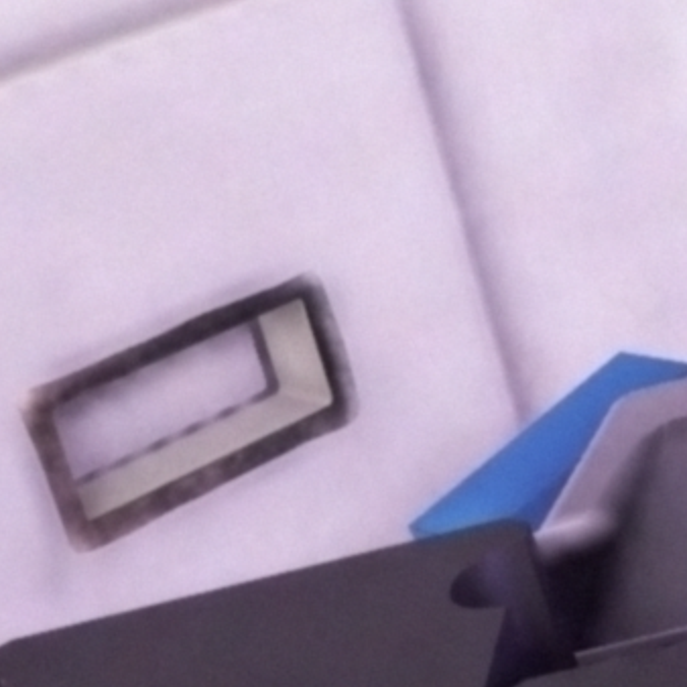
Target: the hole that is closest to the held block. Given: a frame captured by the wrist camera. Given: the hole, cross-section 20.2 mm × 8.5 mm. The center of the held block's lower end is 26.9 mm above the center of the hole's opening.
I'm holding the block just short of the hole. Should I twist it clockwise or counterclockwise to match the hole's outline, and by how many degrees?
Clockwise, 11 degrees.
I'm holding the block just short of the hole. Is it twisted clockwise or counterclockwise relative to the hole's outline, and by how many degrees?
Counterclockwise, 11 degrees.
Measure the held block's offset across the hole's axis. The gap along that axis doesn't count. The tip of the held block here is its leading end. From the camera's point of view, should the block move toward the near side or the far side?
Toward the near side.
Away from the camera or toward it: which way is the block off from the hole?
away
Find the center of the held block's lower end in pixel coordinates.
[539, 479]
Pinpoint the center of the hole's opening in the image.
[200, 406]
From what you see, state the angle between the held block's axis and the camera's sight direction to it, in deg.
37°
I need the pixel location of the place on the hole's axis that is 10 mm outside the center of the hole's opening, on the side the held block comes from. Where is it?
[271, 423]
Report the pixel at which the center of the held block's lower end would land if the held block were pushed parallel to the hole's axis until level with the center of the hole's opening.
[319, 427]
